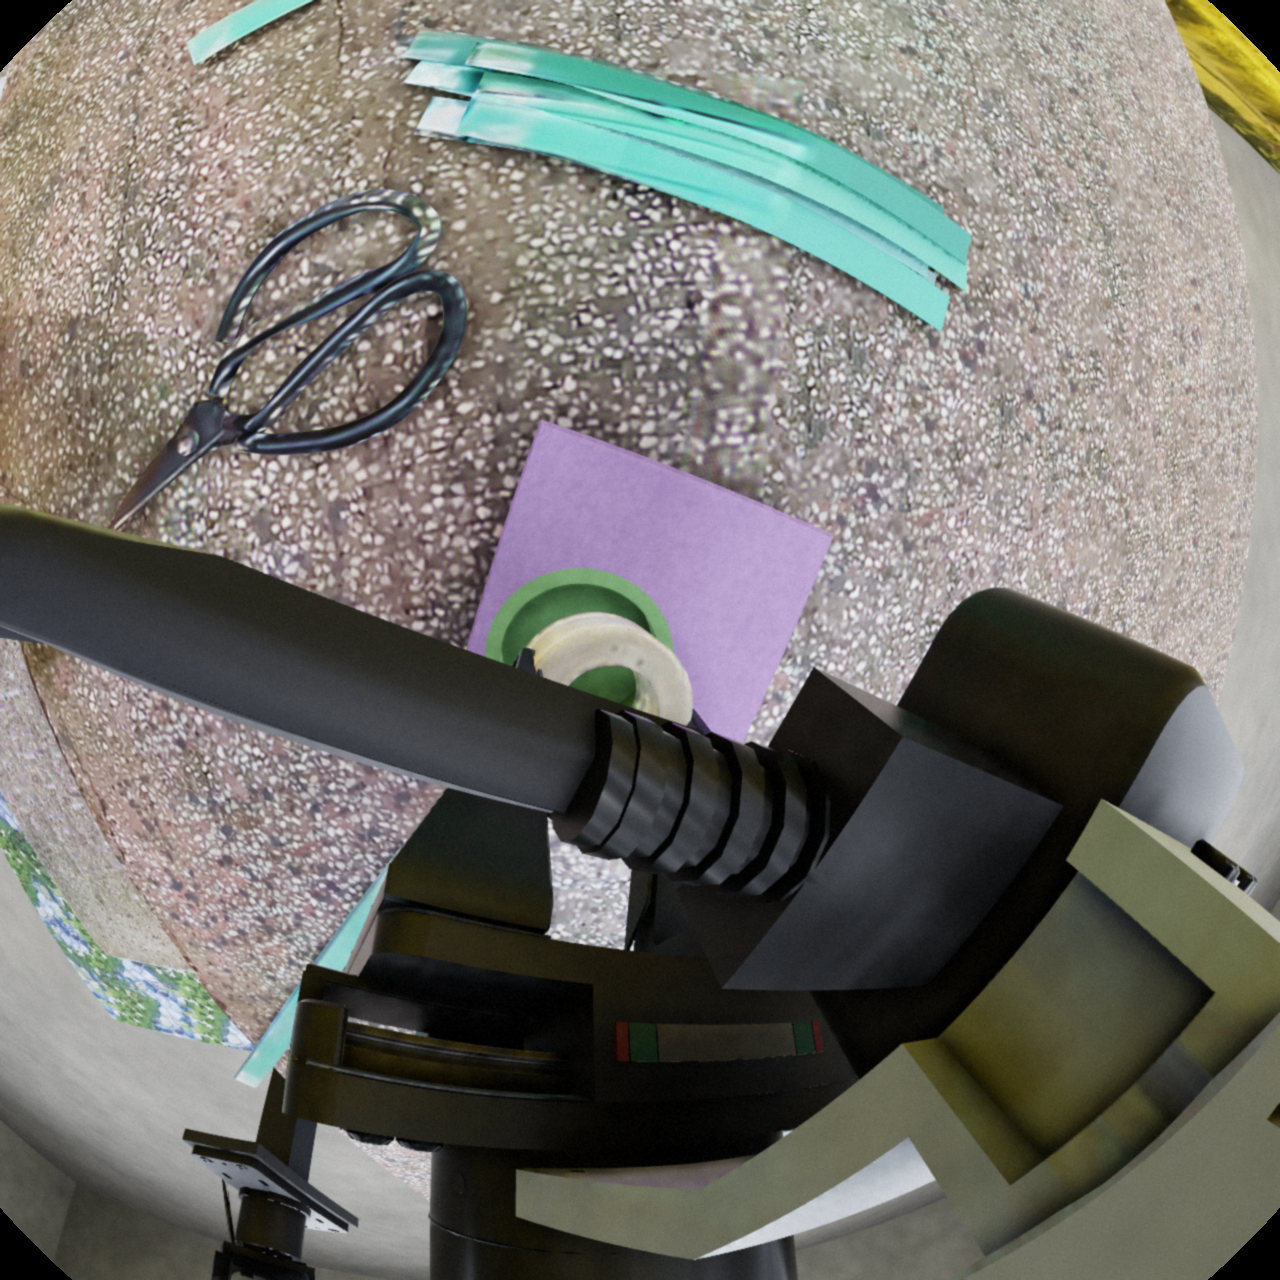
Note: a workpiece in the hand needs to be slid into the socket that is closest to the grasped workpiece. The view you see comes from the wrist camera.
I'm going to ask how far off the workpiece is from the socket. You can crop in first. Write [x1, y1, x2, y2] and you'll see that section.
[440, 520, 710, 790]
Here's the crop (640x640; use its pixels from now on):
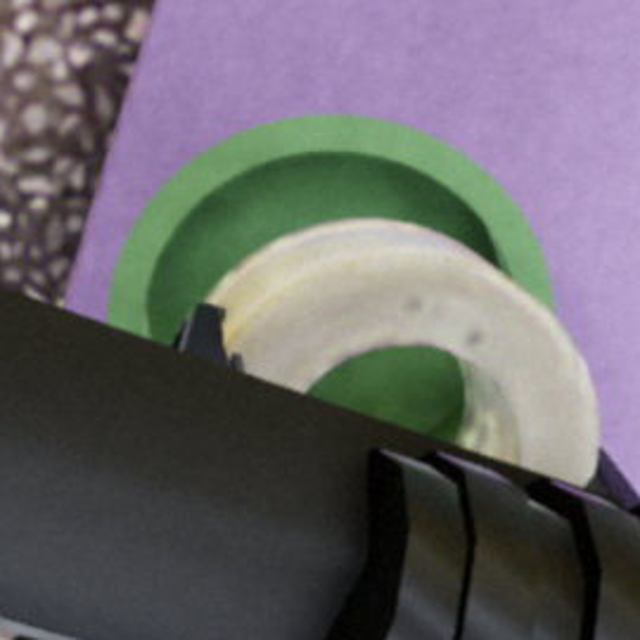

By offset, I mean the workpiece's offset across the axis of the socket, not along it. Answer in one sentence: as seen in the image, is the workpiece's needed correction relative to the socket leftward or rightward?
Its needed correction is leftward.

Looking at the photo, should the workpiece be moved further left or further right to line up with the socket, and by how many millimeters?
Further left, 1.0 mm

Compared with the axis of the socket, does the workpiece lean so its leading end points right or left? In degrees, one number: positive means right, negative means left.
-8

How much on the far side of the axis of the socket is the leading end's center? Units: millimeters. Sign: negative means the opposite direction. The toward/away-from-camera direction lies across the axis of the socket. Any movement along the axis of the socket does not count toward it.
3.2

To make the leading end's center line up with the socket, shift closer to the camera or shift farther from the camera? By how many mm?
3.2 mm closer

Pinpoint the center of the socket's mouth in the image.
(332, 335)

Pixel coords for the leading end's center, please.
(359, 404)

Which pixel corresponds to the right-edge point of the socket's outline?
(517, 289)

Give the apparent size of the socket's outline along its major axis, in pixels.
376

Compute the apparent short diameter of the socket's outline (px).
351

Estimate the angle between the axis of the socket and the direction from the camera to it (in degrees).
21

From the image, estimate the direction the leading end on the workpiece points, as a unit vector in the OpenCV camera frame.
[-0.30, -0.25, 0.92]

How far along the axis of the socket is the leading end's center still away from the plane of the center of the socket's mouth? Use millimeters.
13.8 mm

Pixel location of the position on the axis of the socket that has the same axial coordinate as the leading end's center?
(343, 380)

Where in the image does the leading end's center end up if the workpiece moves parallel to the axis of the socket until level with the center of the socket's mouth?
(347, 357)
